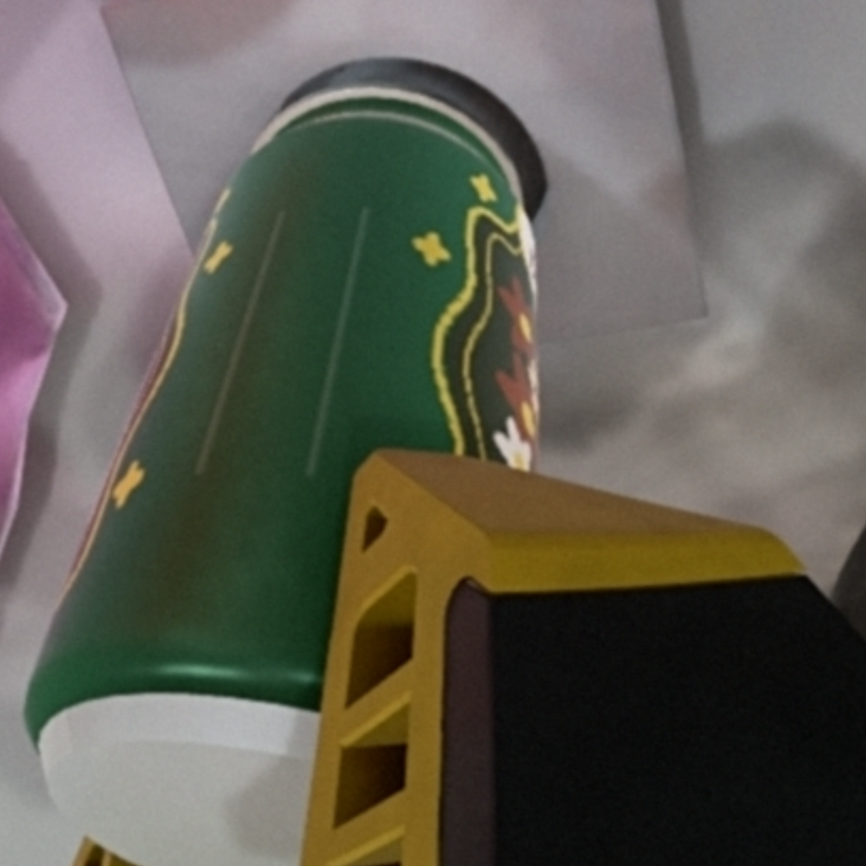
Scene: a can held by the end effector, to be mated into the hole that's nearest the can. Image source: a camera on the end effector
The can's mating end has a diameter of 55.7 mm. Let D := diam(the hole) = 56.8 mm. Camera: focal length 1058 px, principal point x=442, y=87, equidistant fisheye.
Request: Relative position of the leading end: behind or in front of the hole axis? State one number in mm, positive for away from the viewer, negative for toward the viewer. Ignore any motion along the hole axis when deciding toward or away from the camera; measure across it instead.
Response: 1
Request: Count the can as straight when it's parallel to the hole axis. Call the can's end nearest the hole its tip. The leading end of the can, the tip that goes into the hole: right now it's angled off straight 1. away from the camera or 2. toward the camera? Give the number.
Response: 2
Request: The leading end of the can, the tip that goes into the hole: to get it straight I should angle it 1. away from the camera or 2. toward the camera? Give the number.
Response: 1
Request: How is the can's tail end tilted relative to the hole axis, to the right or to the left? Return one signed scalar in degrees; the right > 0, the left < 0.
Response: 5
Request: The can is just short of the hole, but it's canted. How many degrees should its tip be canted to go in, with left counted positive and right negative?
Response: -5°
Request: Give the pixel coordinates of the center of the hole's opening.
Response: x=398, y=196
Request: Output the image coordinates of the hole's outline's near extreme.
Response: x=442, y=65
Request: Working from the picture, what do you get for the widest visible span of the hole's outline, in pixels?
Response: 297 px
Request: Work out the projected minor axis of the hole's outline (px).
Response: 255 px
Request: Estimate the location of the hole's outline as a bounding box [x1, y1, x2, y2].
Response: [255, 56, 548, 318]
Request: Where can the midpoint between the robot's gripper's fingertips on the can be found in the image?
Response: x=274, y=595
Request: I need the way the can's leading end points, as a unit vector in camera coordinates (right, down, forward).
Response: [0.06, -0.46, 0.89]
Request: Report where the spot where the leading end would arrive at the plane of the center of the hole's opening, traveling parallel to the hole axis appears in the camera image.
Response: x=385, y=195
